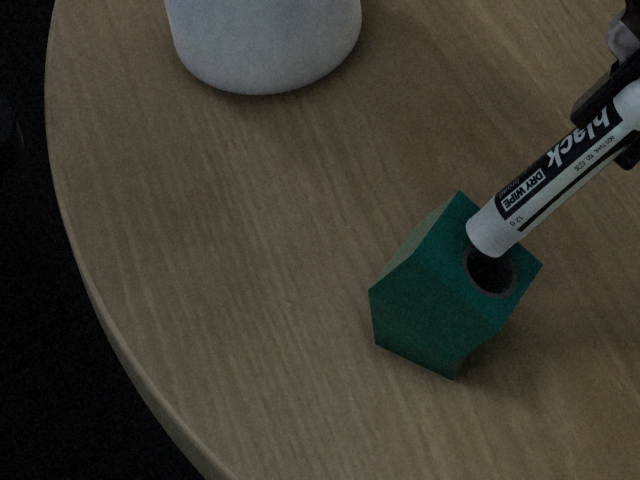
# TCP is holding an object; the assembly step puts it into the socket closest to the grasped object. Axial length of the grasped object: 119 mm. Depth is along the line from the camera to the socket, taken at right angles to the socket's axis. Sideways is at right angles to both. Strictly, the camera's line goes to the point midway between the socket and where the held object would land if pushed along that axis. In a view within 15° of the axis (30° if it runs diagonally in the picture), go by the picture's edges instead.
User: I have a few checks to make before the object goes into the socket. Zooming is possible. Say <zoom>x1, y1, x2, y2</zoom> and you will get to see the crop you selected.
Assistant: <zoom>370, 100, 610, 340</zoom>
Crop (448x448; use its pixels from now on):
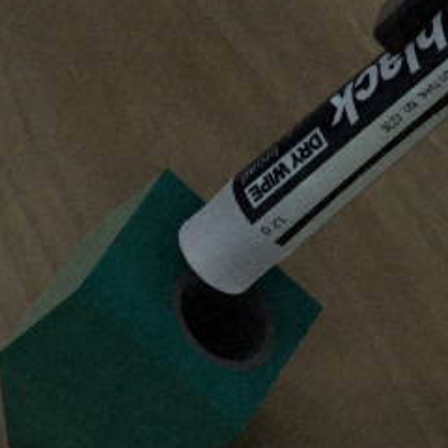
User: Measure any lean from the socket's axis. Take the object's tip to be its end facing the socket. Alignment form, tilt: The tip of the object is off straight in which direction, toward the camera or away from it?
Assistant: The tip is off straight by 17° toward the camera.
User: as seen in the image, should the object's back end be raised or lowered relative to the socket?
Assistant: it should be lowered.
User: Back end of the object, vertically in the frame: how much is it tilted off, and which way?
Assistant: 3°, up
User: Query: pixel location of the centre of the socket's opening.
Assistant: (223, 317)
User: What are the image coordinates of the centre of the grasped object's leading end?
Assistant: (212, 258)
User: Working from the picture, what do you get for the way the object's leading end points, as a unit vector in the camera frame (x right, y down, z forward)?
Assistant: [-0.58, 0.55, 0.60]
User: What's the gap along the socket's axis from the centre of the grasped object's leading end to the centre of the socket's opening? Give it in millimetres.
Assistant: 4.8 mm
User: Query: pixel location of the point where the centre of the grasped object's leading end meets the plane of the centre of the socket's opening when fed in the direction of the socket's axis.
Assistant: (200, 267)
